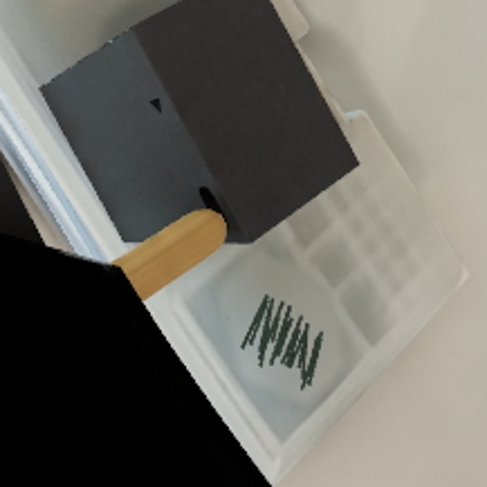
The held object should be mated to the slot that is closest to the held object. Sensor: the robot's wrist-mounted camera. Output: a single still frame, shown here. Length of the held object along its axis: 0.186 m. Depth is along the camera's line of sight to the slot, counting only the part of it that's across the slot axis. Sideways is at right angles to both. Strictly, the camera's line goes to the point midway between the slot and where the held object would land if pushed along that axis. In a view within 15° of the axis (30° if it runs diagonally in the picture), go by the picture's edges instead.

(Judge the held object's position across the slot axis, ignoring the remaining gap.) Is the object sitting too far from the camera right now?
No
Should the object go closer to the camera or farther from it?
Farther
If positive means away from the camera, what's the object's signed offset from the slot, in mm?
-5.2 mm
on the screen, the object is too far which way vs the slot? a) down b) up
a
